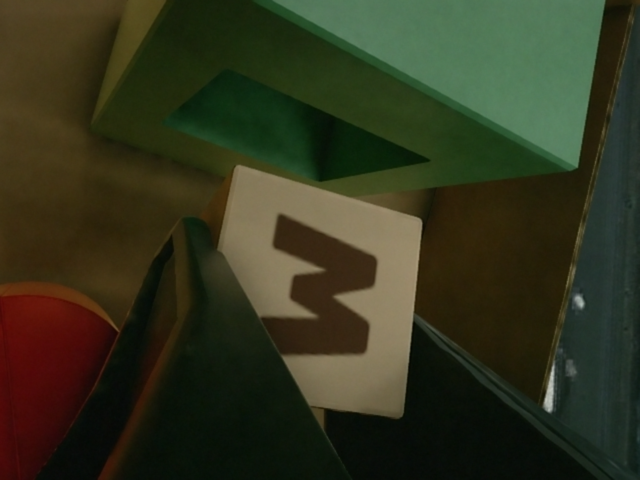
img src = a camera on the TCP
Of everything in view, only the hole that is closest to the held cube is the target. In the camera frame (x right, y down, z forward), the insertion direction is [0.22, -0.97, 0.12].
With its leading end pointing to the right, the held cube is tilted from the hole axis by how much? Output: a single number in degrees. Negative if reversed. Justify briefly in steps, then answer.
Leading end at [299, 217]
20 mm back along its center line: [279, 334]
If it were straight, that would be at [272, 332]
The difference has a component of 6.5 px to the right
At about 6.12 px/mm, that's 6.5 / 6.12 = 1.1 mm
Its back end leans asin(1.1 / 20) = 3° that way, so its leading end points to the left
Answer: -3
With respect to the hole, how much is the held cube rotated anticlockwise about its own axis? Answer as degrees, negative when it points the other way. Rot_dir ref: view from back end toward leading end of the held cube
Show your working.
Across its leading end, its midline runs from [213, 193] to [376, 238]
Matched to the hole, that would run from [217, 189] to [368, 240]
So it's rolled about 10° anticlockwise
Answer: 10
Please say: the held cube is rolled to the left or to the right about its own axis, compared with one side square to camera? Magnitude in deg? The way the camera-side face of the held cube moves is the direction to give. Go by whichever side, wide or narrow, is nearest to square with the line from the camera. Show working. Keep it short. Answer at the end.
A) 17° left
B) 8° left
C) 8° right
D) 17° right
Across its leading end, its midline runs from [213, 193] to [376, 238]
Square to the camera, that would run from [212, 202] to [385, 231]
So it's rolled about 17° to the right
Answer: D
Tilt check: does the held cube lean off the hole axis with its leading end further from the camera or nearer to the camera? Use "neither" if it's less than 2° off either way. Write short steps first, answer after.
If it were straight, the held cube would be seen about 81° from end-on
It's seen about 72° from end-on
Its back end leans 81 - 72 = 9° nearer to the camera, so its leading end points further from the camera
Answer: further
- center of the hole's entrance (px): [285, 140]
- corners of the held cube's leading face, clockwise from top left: [234, 161], [425, 217], [341, 253], [197, 216]
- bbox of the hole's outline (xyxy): [159, 67, 433, 182]
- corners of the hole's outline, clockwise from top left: [159, 123], [226, 67], [433, 161], [319, 182]
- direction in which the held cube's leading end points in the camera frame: [0.15, -0.95, 0.27]
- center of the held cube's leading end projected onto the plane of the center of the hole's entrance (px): [315, 147]
